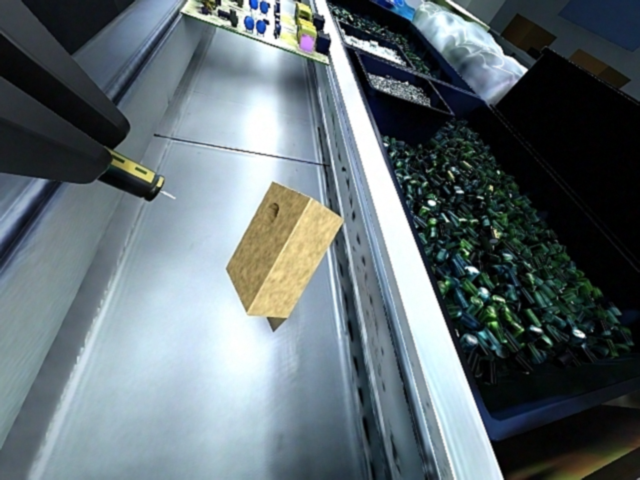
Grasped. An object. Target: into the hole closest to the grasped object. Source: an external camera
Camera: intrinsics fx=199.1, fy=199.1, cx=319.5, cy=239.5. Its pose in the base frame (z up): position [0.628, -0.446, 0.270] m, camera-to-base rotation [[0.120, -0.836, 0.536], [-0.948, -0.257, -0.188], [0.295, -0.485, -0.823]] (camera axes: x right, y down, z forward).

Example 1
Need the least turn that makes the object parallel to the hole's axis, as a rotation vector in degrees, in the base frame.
[-6, -2, 0]

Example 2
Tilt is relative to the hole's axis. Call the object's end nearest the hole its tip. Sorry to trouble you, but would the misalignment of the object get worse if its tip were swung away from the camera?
Yes

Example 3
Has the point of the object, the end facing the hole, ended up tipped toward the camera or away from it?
Away from it

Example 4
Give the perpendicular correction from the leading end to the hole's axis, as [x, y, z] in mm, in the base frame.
[5.3, -2.8, 6.2]

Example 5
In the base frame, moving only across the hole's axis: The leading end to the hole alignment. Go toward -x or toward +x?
+x

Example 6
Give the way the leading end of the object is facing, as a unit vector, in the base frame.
[0.16, -0.77, -0.62]

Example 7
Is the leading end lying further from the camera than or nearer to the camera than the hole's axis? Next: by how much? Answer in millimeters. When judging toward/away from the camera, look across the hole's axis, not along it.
3 mm further

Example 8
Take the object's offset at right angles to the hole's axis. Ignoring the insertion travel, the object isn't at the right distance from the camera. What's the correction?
Bring it closer to the camera.

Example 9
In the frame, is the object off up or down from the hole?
down

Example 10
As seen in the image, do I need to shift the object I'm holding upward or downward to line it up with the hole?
upward
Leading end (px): (173, 197)
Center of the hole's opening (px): (270, 214)
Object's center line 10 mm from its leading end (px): (132, 177)
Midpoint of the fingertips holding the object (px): (111, 154)
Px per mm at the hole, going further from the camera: 1.2
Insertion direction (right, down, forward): [0.65, 0.32, 0.69]
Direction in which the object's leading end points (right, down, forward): [0.57, 0.36, 0.74]
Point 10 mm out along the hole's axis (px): (248, 203)
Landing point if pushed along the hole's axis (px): (259, 231)
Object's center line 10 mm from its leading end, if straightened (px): (130, 180)
